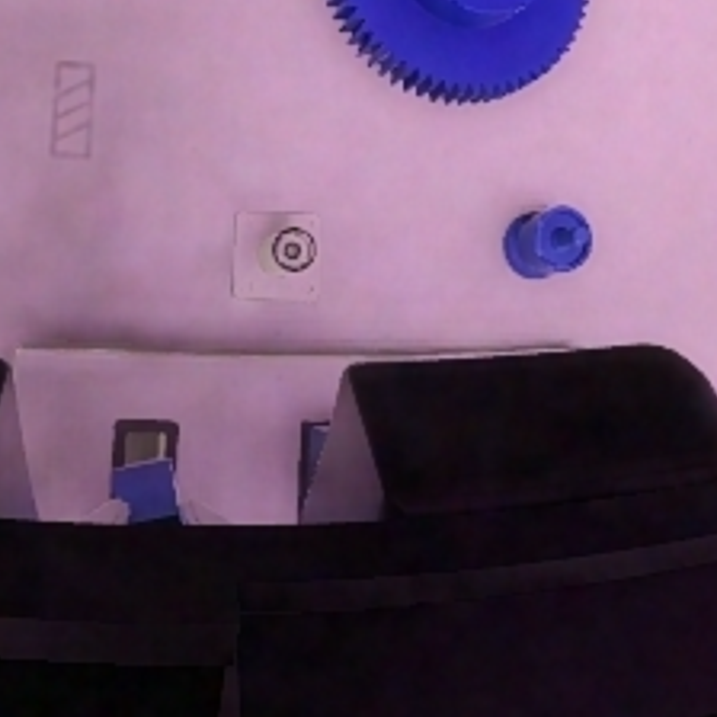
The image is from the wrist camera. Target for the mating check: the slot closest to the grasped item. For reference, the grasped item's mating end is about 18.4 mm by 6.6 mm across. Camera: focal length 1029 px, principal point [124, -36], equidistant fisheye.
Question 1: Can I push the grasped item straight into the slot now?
Not yet. Swing the grasped item's tail end 5 degrees right and 3 degrees toward the top of the picture, pivoting on its leading end. Twist it 14 degrees clockwise, as seen from its tail end. Move the grasped item 2.6 mm toward the top of the picture. Then guide it straight in.
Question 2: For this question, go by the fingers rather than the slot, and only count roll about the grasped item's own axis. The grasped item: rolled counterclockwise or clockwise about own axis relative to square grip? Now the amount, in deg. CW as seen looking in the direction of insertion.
Counterclockwise, 13 degrees
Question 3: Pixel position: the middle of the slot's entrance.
[143, 482]
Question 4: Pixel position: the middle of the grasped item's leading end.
[154, 511]
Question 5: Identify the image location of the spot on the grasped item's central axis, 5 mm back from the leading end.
[154, 518]
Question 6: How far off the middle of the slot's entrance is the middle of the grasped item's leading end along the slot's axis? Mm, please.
Can't tell exactly when looking along the axis: about 13 to 34 mm. A side view would settle it.
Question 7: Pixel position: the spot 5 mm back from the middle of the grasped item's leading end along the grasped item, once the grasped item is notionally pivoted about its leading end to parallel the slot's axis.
[156, 516]
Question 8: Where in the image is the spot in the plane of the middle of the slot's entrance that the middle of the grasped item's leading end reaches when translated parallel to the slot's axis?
[144, 495]
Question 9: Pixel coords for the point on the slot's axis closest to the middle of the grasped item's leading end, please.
[153, 497]
